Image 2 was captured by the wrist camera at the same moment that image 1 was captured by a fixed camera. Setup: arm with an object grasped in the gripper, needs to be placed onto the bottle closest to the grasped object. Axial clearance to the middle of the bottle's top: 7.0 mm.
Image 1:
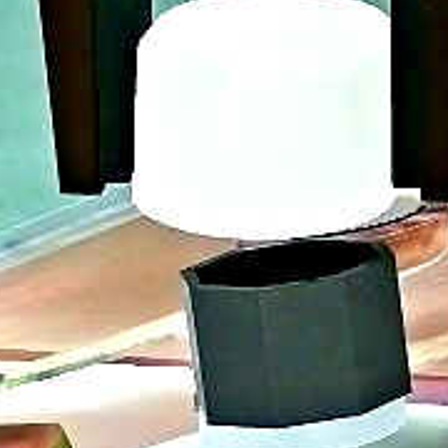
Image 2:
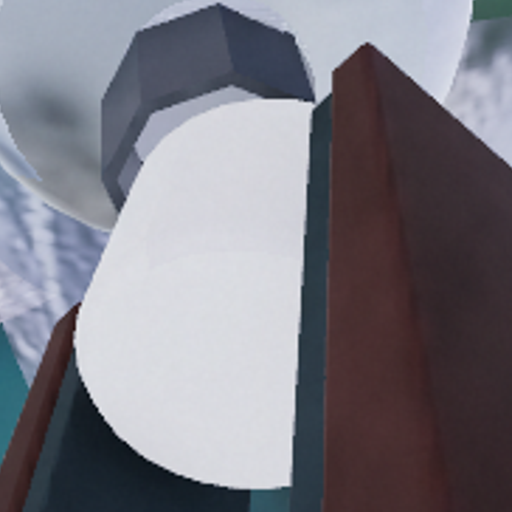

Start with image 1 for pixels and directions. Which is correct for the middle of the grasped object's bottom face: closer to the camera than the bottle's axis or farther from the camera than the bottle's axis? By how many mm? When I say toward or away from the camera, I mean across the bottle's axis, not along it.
farther, 4.3 mm
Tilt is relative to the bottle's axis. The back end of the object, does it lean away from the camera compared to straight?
No
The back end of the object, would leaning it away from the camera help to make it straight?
Yes
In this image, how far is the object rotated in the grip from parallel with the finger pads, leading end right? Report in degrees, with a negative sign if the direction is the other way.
-0.7
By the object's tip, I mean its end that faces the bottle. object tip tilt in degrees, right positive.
-7.1
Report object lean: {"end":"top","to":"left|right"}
{"end":"top","to":"right"}
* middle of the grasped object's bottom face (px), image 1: (263,192)
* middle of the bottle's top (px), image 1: (285,263)
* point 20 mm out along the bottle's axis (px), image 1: (260,78)
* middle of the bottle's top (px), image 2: (224,177)
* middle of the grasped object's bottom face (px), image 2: (277,228)
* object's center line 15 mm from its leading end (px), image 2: (267,343)
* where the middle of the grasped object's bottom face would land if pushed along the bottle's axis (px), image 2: (267,185)
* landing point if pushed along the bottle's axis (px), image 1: (272,256)
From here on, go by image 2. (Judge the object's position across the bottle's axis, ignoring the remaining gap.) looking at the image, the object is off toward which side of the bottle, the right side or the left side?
the right side
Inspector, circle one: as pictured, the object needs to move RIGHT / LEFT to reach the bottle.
Left
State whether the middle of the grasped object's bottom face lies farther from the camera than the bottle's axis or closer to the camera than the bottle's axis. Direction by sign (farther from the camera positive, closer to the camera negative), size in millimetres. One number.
2.0
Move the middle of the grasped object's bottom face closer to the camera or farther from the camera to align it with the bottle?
closer
